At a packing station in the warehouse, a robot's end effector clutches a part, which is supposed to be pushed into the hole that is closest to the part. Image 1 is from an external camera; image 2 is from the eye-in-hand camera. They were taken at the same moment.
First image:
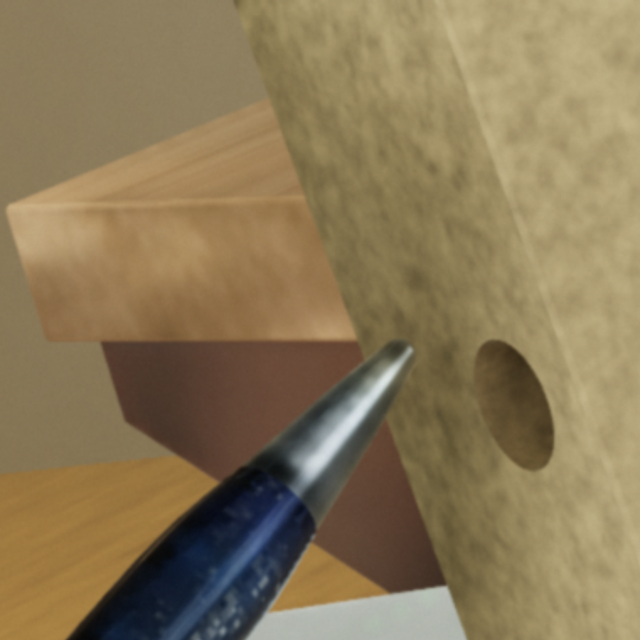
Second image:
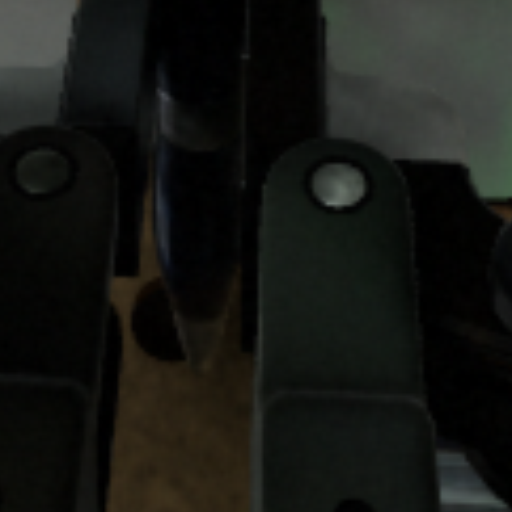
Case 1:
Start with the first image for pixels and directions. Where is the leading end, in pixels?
(407, 347)
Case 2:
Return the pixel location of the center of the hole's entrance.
(513, 405)
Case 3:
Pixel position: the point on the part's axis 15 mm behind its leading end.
(302, 470)
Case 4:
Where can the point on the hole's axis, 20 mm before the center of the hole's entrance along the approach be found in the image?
(317, 484)
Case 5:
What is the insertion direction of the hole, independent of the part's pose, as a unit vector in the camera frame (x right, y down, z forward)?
[0.82, -0.34, 0.46]
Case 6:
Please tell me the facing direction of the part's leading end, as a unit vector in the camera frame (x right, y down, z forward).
[0.58, -0.71, 0.40]
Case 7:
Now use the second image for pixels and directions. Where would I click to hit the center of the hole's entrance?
(172, 318)
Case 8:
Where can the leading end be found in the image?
(201, 369)
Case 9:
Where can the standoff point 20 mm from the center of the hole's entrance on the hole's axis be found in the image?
(179, 292)
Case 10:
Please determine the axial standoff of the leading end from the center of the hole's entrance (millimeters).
6.1
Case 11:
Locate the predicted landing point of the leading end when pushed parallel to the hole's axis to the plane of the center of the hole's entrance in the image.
(198, 375)
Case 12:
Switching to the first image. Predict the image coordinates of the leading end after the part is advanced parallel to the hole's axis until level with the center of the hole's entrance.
(466, 324)
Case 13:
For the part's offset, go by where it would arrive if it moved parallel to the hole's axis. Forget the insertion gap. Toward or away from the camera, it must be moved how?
Toward the camera
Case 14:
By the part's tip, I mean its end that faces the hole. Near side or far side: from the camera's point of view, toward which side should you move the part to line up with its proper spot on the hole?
Near side
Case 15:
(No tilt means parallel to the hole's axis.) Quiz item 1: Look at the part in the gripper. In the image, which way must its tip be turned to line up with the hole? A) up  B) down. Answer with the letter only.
B
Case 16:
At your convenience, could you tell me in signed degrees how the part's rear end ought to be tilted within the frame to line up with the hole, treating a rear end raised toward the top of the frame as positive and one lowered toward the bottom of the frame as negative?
+25.1°
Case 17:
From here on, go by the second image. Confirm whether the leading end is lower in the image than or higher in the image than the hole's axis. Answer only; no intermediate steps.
lower
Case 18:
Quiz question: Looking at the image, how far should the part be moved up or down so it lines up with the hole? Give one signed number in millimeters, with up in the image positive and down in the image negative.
+7.5 mm
